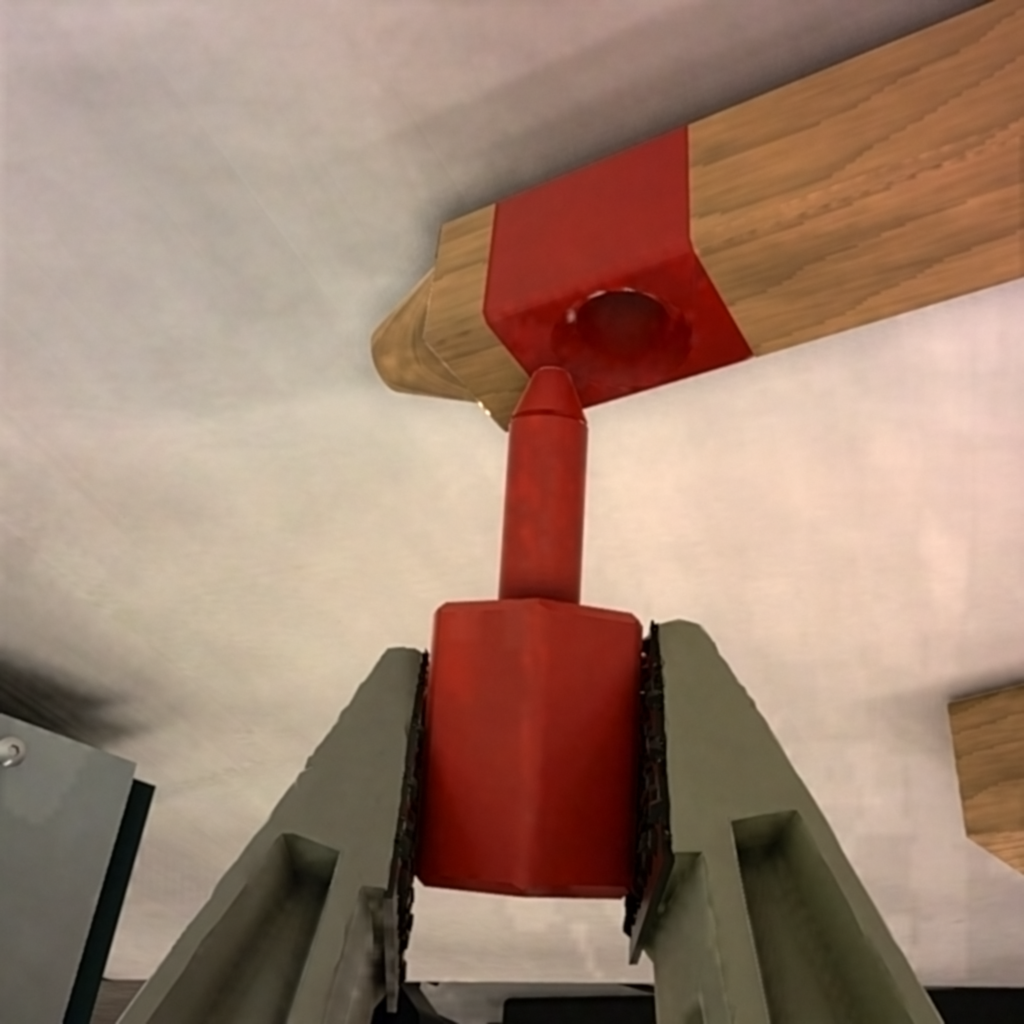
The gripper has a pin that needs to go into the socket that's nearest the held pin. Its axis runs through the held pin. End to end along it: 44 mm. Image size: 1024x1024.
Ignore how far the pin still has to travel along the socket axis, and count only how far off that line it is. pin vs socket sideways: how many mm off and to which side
6.1 mm, left
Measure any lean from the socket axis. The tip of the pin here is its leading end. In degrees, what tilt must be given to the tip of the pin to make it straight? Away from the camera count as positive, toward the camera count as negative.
+20°
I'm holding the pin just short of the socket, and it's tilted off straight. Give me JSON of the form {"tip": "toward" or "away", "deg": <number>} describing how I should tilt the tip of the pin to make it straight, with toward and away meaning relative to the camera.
{"tip": "away", "deg": 20}
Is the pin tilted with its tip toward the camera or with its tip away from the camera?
It's tilted 20° with its tip toward the camera.
